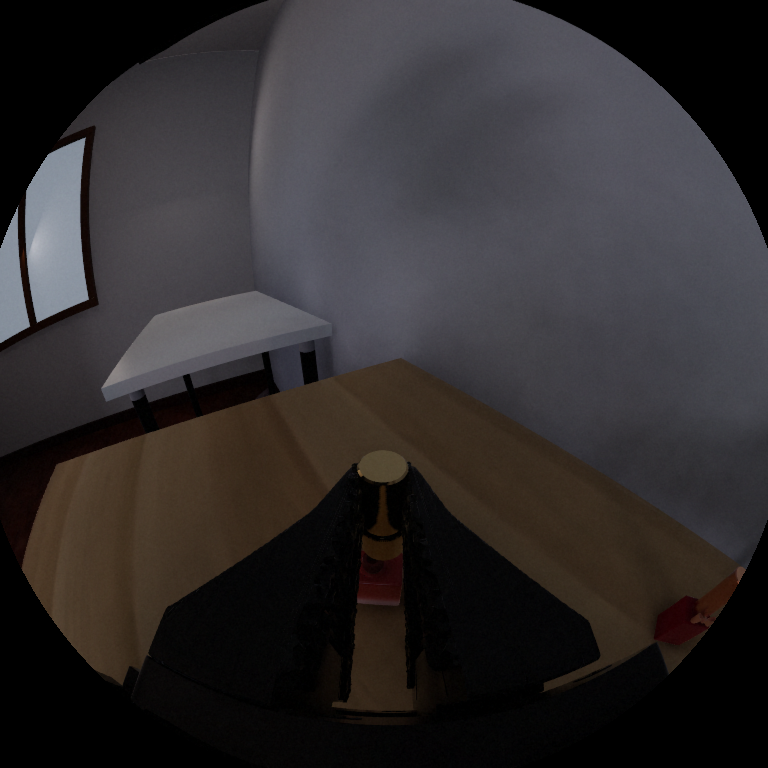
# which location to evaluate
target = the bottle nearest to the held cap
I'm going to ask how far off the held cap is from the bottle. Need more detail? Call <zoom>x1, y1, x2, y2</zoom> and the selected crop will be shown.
<zoom>270, 450, 440, 620</zoom>
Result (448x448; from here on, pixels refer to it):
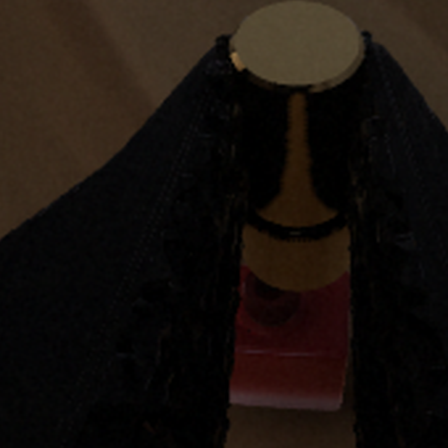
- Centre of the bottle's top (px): (269, 285)
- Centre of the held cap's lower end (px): (298, 243)
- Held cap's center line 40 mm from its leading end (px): (297, 63)
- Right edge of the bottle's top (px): (297, 284)
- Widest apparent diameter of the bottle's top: 53 px
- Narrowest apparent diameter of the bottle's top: 45 px
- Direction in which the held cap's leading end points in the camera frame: [0.00, 0.89, 0.45]
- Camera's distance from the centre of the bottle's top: 15.1 cm
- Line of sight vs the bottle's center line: 27 degrees
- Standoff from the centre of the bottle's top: 32.6 mm
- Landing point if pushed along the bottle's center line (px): (299, 325)
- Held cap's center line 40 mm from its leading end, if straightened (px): (296, 68)
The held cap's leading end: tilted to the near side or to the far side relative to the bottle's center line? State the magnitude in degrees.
Near side, 1 degree
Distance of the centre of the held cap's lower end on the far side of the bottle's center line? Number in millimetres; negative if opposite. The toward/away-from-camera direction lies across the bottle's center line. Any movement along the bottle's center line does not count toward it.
-9.2
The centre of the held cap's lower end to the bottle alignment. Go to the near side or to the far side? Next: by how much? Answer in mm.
Far side, 9.2 mm
